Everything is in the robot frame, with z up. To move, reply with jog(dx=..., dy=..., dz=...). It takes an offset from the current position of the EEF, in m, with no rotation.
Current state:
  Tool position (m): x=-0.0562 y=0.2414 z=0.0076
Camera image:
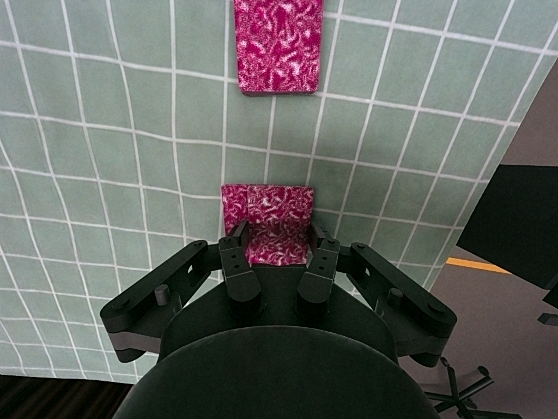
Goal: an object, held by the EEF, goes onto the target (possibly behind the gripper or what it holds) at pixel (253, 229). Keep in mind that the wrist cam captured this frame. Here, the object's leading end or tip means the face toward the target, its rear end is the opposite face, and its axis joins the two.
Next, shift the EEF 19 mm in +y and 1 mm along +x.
jog(dx=0.0010, dy=0.0190, dz=0.0000)
